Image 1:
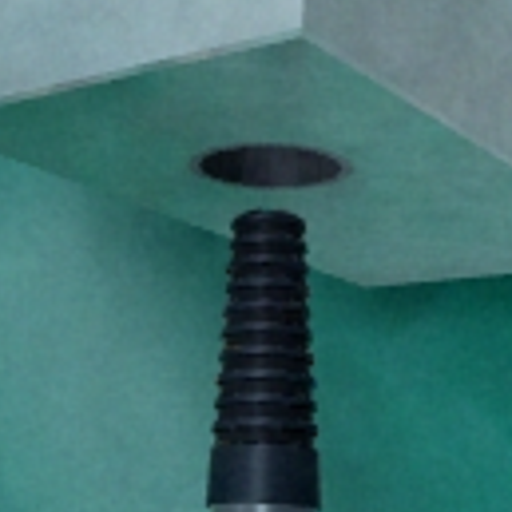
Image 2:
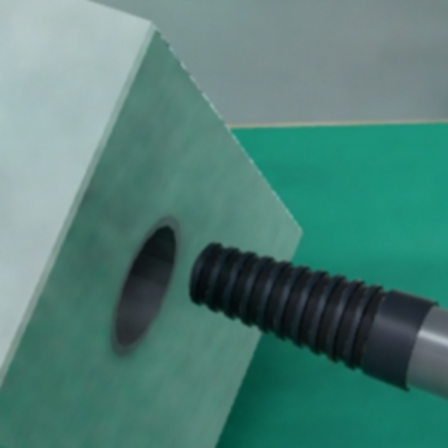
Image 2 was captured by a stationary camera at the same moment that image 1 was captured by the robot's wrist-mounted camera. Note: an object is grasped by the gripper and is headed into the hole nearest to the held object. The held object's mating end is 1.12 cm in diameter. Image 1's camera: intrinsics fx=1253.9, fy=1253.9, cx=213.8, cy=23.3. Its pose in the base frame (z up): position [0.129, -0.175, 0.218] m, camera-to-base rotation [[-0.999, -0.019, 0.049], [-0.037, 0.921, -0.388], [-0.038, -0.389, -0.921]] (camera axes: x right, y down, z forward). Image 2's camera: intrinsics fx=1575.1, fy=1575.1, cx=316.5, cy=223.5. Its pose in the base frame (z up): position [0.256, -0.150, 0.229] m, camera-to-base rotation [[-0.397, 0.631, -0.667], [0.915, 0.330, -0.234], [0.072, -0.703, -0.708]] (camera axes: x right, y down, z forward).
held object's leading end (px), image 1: (268, 215)
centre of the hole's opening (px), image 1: (270, 167)
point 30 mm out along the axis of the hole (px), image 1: (265, 428)
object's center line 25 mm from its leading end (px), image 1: (264, 447)
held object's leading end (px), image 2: (198, 270)
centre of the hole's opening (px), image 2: (146, 286)
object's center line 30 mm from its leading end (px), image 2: (414, 344)
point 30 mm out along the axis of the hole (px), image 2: (352, 364)
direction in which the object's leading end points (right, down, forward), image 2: [-0.92, -0.30, 0.26]
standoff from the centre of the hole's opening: 8 mm
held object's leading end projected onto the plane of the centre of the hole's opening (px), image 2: (146, 251)
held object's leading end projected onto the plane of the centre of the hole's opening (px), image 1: (270, 150)
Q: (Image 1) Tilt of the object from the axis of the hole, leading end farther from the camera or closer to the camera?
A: farther
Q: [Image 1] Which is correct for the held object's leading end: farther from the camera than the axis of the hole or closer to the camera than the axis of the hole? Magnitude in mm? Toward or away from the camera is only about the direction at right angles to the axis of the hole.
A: closer, 7 mm
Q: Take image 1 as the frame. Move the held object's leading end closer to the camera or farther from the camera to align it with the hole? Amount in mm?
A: farther, 7 mm
